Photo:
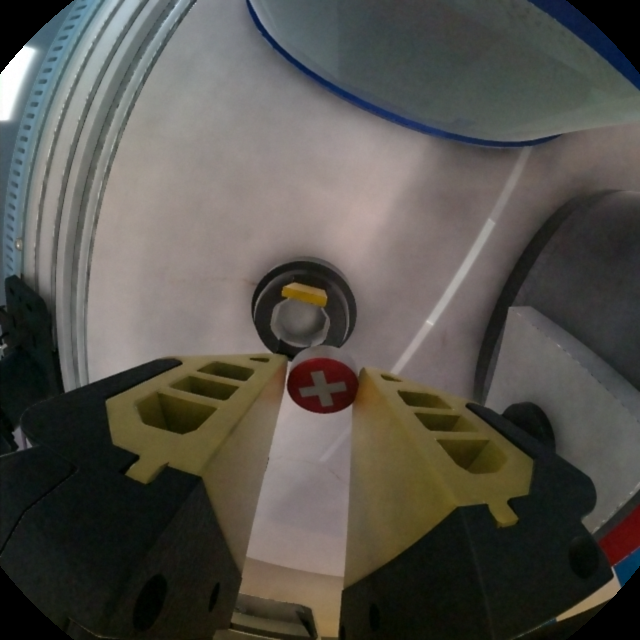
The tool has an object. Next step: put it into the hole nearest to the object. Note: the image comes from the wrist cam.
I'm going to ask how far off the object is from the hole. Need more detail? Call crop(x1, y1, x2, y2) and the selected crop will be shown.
crop(210, 270, 380, 440)
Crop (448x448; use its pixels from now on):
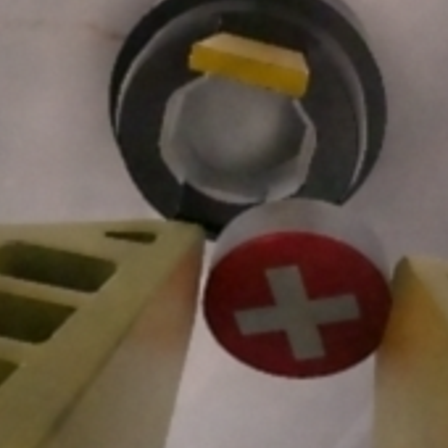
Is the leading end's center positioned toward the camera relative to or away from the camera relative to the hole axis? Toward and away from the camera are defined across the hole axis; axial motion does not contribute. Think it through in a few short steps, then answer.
Leading end at x=300, y=272, hole at x=234, y=153
Gap along the axis ≈ 37.1 mm
Pushed straight in, it lands at x=310, y=146
Its miss has a component of 20.9 px toward the camera
Scale that way ≈ 5.37 px/mm
Offset = 20.9 / 5.37 = 3.9 mm
Final answer: Toward
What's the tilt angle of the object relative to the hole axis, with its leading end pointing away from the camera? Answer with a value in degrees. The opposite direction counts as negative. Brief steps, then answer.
If it were straight, the object would be seen about 34° from end-on
It's seen about 38° from end-on
Its rear end leans 38 - 34 = 4° away from the camera, so its leading end points toward the camera
Final answer: -4
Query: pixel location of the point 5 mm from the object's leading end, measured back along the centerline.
x=298, y=298
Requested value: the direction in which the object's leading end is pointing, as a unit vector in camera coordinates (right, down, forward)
[0.07, -0.45, 0.89]
